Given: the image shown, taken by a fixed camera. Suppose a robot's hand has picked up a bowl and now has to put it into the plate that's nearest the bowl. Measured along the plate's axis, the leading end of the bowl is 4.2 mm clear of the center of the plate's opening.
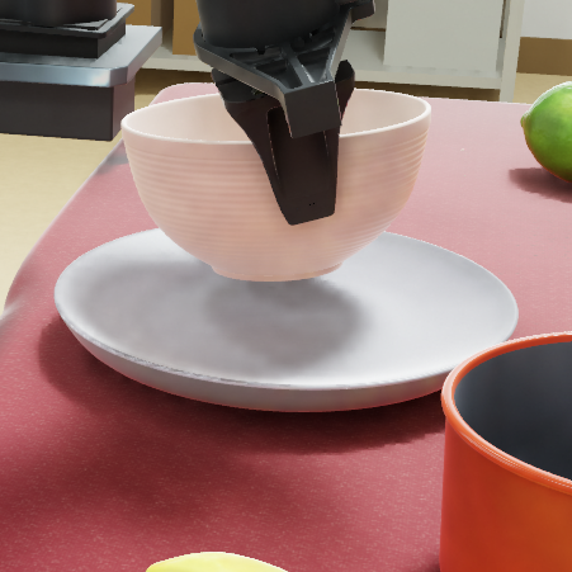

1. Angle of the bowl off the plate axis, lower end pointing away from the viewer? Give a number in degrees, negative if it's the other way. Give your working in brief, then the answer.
If it were straight, the bowl would be seen about 70° from end-on
It's seen about 76° from end-on
Its tail end leans 76 - 70 = 6° away from the viewer, so its lower end points toward the viewer
Answer: -6

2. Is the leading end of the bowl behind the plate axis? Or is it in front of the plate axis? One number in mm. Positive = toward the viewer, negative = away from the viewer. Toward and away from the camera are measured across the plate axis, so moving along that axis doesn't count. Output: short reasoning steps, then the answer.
Lower end at (277, 265), plate at (283, 292)
Gap along the axis ≈ 4.2 mm
Pushed straight in, it lands at (277, 273)
Its miss has a component of 19.0 px away from the viewer
Scale that way ≈ 0.73 px/mm
Offset = 19.0 / 0.73 = 26.0 mm
Answer: -26.0

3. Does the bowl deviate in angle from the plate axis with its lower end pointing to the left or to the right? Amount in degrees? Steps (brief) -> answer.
Lower end at (277, 265)
30 mm back along its center line: (275, 205)
If it were straight, that would be at (281, 207)
The difference has a component of 6.2 px to the left
At about 2.07 px/mm, that's 6.2 / 2.07 = 3.0 mm
Its tail end leans asin(3.0 / 30) = 6° that way, so its lower end points to the right
Answer: 6 deg right

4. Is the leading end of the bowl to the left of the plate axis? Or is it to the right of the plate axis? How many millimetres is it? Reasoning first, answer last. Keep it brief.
Lower end at (277, 265), plate at (283, 292)
Gap along the axis ≈ 4.2 mm
Pushed straight in, it lands at (277, 273)
Its miss has a component of 7.1 px to the left
Scale that way ≈ 2.07 px/mm
Offset = 7.1 / 2.07 = 3.4 mm
Answer: 3.4 mm left

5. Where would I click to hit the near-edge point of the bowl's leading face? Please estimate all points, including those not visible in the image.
(276, 282)

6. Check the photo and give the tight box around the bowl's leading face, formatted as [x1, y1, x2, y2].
[212, 249, 343, 282]

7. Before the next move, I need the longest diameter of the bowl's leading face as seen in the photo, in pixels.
132

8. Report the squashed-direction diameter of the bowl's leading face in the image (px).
32

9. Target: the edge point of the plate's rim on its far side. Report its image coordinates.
(287, 221)

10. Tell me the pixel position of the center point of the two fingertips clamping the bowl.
(311, 213)

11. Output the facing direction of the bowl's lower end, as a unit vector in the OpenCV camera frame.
[0.08, 0.94, 0.34]
